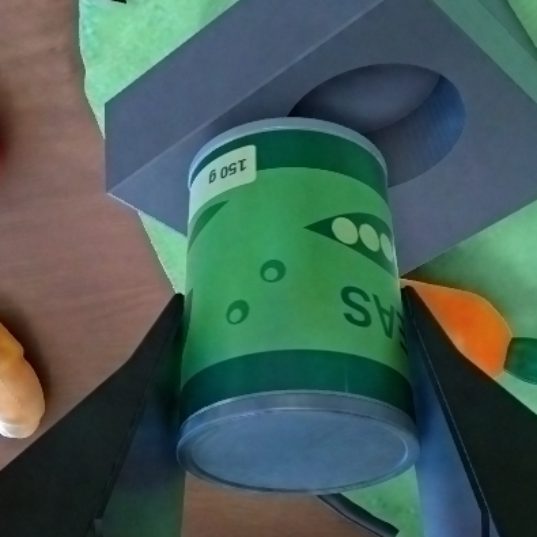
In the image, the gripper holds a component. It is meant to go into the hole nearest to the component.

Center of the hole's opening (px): x=372, y=132
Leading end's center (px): x=287, y=177
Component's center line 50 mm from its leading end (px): x=295, y=397
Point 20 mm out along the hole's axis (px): x=392, y=198
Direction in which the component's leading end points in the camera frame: [0.00, -0.75, 0.66]
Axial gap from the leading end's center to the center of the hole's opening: 14.1 mm
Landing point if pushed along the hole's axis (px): x=278, y=131
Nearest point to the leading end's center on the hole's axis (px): x=386, y=177

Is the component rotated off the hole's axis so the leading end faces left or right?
Right

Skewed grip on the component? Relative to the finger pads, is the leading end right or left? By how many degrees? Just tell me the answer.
Left, 1 deg

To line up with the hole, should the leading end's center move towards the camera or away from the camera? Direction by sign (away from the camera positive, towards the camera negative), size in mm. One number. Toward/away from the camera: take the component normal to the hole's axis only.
+8.1

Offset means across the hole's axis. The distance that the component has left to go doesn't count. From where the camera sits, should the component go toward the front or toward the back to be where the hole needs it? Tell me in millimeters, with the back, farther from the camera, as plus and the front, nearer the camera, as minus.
+8.1 mm

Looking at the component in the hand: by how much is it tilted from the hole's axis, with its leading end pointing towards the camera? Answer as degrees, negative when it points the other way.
+4

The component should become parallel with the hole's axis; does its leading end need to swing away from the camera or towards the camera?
Away
